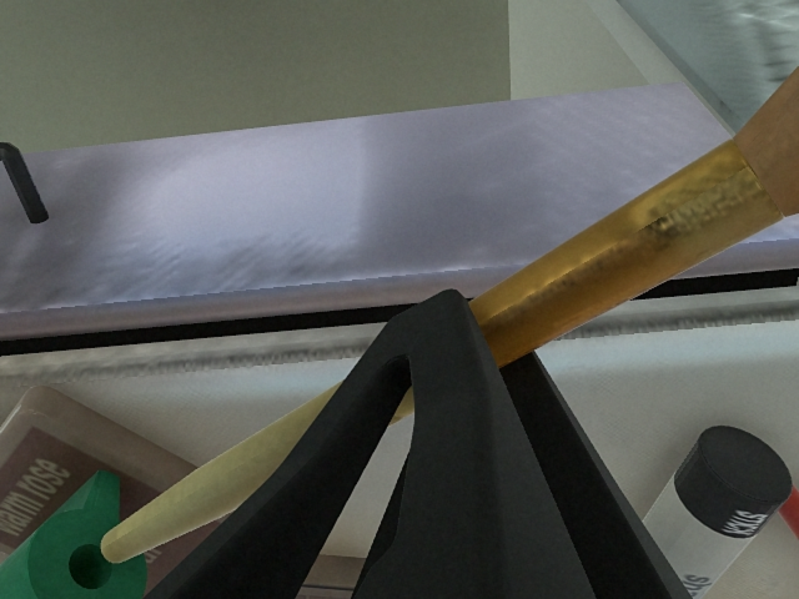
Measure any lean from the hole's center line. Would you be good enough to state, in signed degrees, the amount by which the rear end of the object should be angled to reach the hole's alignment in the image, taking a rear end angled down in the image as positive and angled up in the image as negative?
-6.4°

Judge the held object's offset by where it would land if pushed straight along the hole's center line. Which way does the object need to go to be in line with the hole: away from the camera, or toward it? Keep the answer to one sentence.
It needs to go away from the camera.

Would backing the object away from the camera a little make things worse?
No
